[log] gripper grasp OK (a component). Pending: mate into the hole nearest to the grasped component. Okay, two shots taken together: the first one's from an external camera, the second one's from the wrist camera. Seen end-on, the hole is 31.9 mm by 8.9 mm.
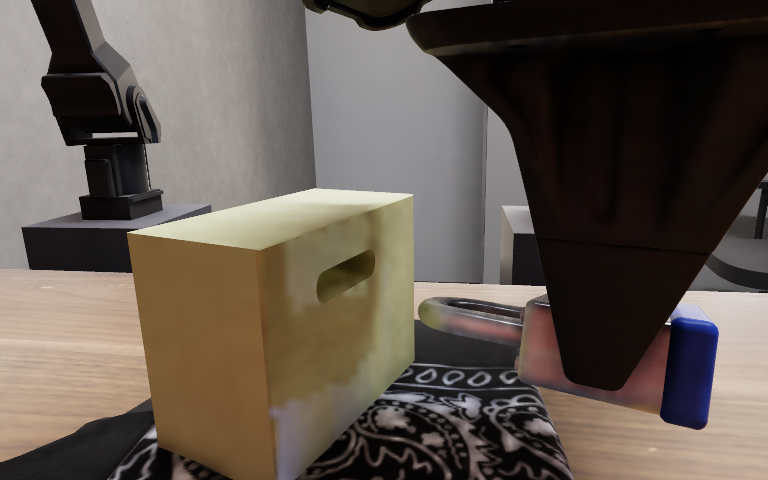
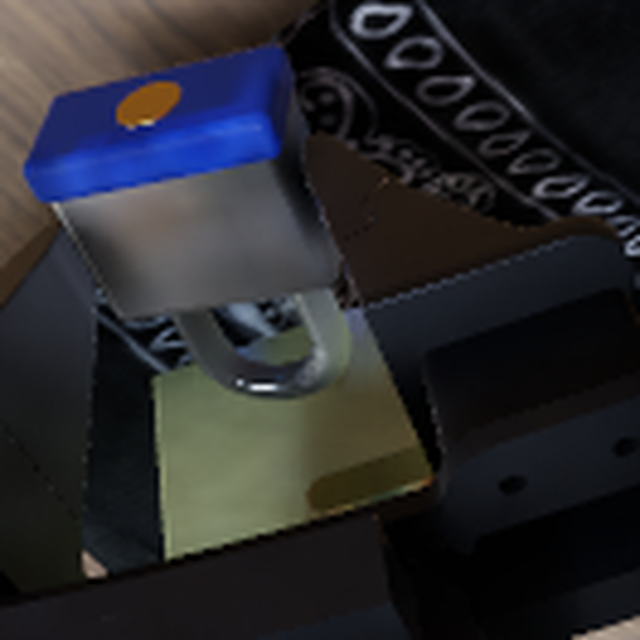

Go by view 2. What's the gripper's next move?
Twist the component 14 degrees counterclockwise, as seen from its back end. Shift the component 8 mm right and 12 mm toward the camera. Then push it straight in.
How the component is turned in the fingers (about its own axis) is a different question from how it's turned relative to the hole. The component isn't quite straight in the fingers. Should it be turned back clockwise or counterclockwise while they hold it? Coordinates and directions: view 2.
It should be turned back counterclockwise, 12 degrees.
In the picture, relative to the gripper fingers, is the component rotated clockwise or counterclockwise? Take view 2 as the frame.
It's rotated clockwise.
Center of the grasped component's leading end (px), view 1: [421, 307]
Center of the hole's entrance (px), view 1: [348, 274]
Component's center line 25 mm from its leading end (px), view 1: [506, 323]
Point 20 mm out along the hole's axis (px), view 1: [411, 283]
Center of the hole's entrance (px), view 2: [384, 474]
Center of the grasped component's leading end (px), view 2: [295, 393]
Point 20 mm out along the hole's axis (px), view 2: [352, 411]
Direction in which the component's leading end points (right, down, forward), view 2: [0.35, 0.79, 0.49]
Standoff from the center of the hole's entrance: 19 mm
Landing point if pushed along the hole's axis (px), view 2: [326, 450]
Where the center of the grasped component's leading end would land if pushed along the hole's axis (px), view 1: [366, 298]
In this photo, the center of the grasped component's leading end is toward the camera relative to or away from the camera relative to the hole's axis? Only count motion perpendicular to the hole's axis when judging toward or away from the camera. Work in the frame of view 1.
Away
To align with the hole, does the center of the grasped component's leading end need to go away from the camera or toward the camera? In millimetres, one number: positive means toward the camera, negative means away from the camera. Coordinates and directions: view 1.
13
